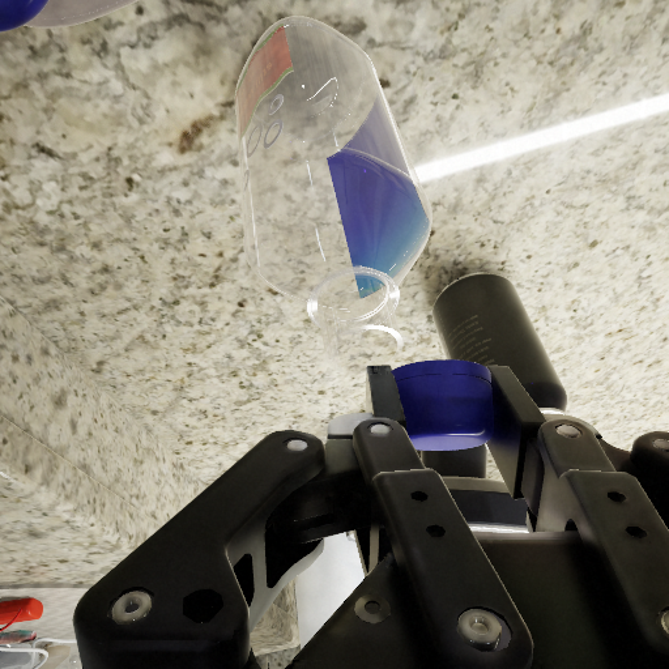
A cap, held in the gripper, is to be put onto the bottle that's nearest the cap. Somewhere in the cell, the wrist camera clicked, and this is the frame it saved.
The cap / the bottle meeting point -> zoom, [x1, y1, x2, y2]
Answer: [290, 240, 580, 530]
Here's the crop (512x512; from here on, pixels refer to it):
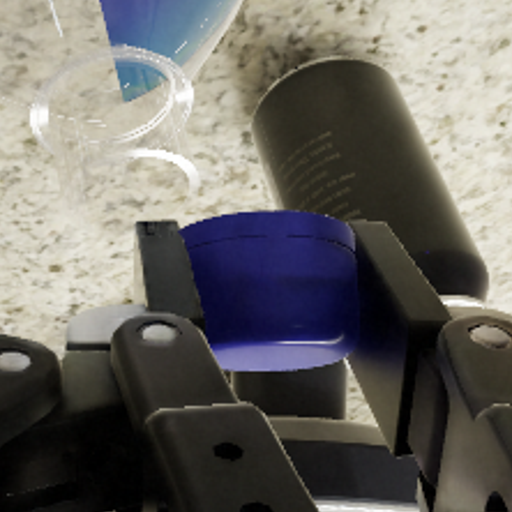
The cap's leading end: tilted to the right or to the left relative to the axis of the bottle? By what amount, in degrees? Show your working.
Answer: Leading end at (260, 238)
10 mm back along its center line: (264, 297)
If it were straight, that would be at (276, 289)
The difference has a component of 13.5 px to the left
At about 6.27 px/mm, that's 13.5 / 6.27 = 2.2 mm
Its rear end leans asin(2.2 / 10) = 13° that way, so its leading end points to the right
Final answer: right, 13°
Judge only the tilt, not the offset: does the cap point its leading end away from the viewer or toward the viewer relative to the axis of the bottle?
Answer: toward
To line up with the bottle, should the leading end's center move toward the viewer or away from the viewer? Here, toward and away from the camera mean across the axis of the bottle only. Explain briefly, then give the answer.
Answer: Leading end at (260, 238), bottle at (131, 195)
Gap along the axis ≈ 17.6 mm
Pushed straight on, it lands at (234, 158)
Its miss has a component of 8.7 px toward the viewer
Scale that way ≈ 3.38 px/mm
Offset = 8.7 / 3.38 = 2.6 mm
Final answer: away
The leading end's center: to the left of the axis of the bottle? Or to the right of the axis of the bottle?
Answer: right
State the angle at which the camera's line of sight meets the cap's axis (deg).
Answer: 73°
